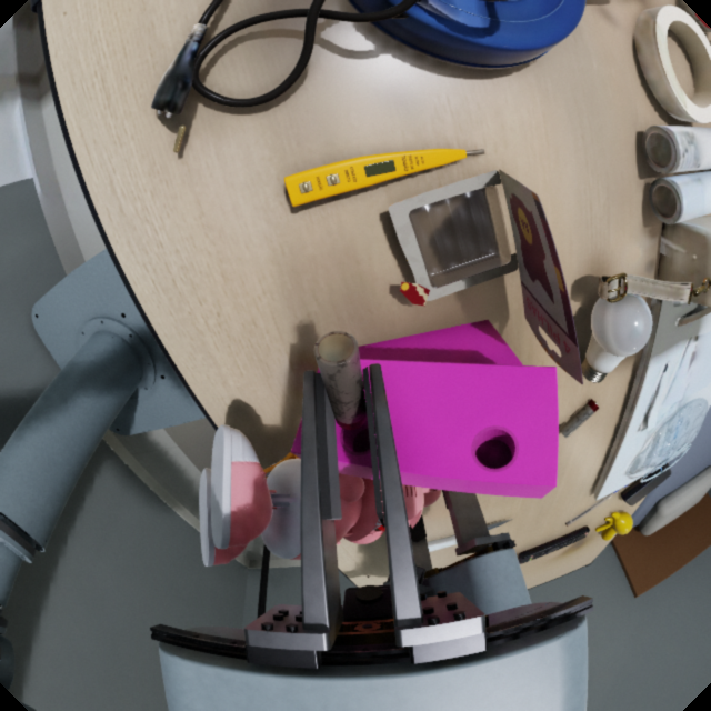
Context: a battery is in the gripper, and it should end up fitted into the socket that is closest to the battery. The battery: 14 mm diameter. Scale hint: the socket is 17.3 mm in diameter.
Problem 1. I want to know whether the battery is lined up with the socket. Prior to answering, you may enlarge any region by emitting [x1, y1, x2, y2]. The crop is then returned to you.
[250, 340, 390, 480]
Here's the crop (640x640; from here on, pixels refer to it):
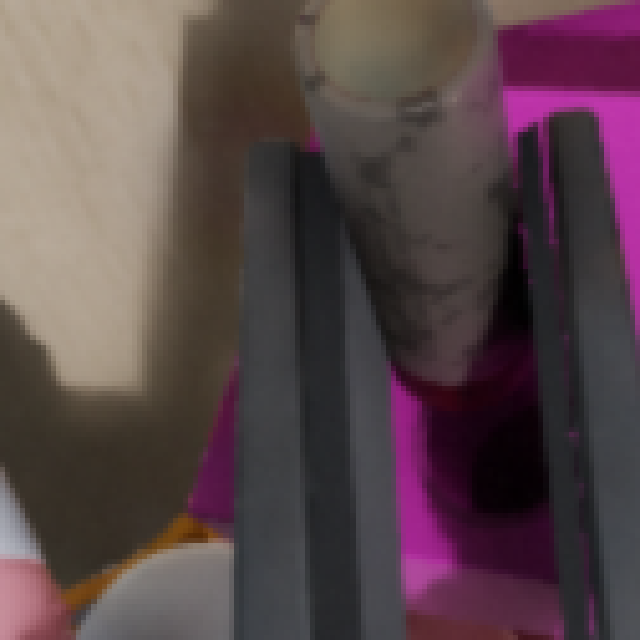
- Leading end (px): (464, 352)
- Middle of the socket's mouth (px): (506, 433)
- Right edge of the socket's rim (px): (590, 422)
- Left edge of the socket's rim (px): (425, 443)
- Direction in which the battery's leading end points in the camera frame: [0.09, 0.59, 0.80]
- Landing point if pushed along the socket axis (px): (498, 392)
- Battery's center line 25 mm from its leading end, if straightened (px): (363, 235)
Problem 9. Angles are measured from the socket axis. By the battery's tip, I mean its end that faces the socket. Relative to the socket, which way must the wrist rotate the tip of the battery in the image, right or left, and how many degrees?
Right, 14 degrees
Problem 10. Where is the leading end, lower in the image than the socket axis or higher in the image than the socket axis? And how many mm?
4.6 mm higher
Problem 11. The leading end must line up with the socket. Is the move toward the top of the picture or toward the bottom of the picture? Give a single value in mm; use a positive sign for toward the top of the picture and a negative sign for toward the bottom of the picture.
-4.6
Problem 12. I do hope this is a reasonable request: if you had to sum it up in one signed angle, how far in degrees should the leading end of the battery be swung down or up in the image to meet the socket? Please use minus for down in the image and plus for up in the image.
+2°
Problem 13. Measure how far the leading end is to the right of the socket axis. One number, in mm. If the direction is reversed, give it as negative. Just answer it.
-0.9
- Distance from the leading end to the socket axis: 4.7 mm
